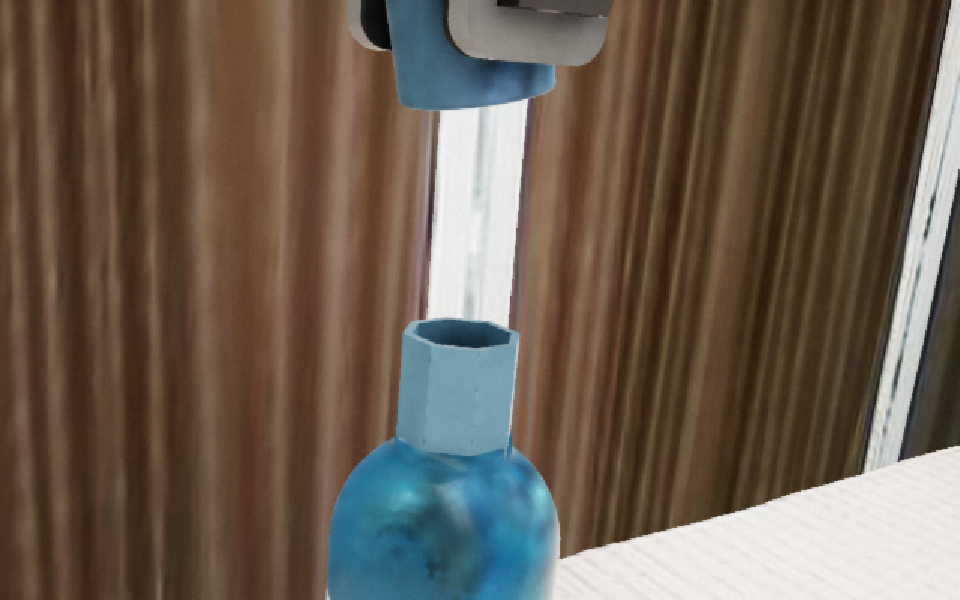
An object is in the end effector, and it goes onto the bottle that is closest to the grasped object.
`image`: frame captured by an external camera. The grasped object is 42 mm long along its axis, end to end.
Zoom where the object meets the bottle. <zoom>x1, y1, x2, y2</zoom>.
<zoom>260, 0, 660, 400</zoom>
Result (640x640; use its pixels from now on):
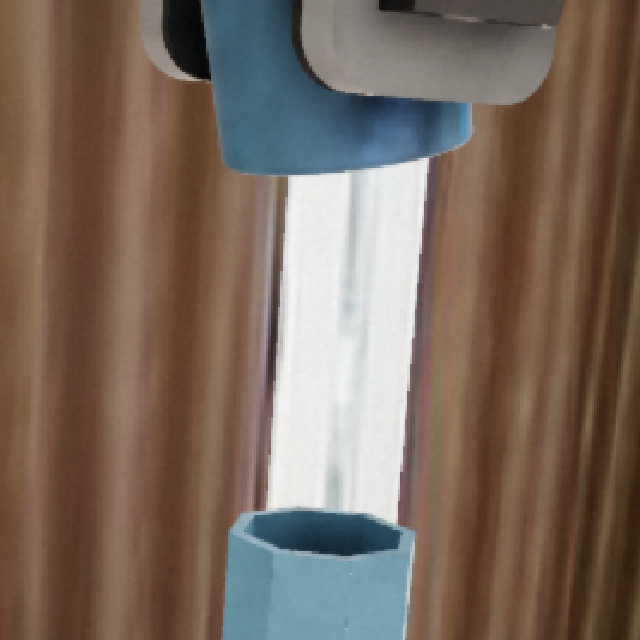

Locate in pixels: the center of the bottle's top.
(323, 530)

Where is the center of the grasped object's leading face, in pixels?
(347, 153)

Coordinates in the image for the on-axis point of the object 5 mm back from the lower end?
(342, 99)

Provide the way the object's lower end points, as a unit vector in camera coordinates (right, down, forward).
[0.11, 0.93, 0.34]

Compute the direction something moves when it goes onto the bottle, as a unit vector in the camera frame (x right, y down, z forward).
[-0.08, 0.96, 0.25]

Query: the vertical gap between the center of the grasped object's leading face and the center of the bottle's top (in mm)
36.4 mm

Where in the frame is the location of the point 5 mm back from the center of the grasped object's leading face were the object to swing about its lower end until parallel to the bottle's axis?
(352, 98)

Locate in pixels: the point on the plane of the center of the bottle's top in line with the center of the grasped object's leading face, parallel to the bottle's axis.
(318, 523)

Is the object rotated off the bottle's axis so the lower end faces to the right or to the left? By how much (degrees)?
right, 11 degrees

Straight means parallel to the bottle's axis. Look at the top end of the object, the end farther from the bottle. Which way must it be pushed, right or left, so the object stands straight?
Right

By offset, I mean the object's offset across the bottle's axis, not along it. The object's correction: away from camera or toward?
Toward the camera.

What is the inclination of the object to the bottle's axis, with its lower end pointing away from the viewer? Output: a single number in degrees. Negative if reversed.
6
